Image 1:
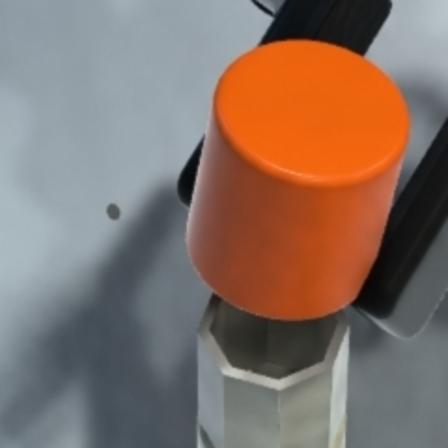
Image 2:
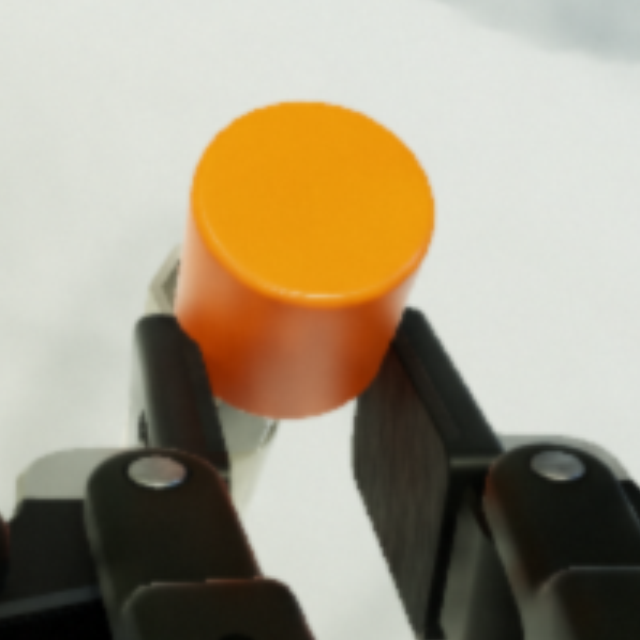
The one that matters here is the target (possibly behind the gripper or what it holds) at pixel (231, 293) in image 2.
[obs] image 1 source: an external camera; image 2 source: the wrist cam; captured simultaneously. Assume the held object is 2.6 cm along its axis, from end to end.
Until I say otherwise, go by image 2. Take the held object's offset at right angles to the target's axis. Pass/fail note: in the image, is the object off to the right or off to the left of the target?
Off to the right
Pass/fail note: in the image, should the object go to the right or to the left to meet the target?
To the left
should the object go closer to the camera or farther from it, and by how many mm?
farther from the camera, 6.3 mm
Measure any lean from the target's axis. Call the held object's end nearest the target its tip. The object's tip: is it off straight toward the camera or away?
Away, by 11°.
